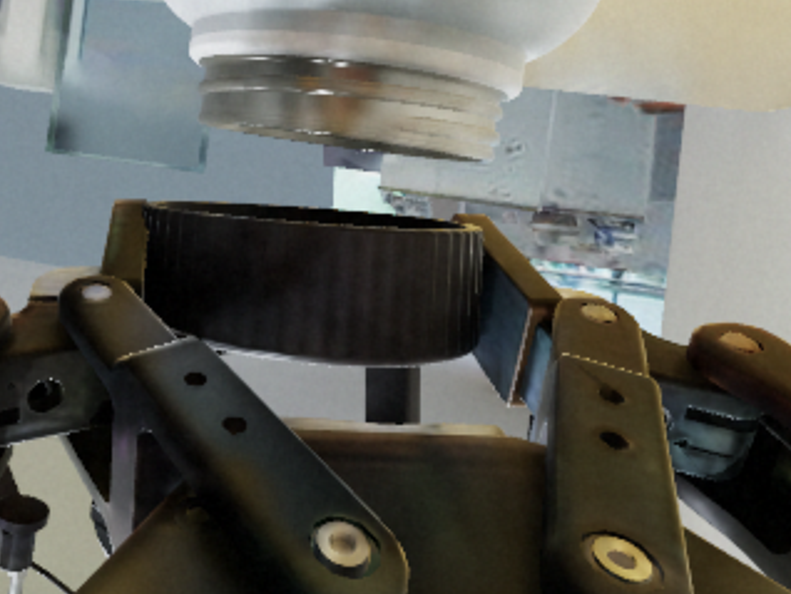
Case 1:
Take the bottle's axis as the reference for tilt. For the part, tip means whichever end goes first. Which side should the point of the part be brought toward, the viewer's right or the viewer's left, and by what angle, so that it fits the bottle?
The viewer's right, 4°
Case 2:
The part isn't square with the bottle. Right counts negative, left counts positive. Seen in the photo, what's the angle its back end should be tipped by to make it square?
4°
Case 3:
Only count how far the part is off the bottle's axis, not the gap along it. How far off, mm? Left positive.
5 mm
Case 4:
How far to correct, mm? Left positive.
-5 mm
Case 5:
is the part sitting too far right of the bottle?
no
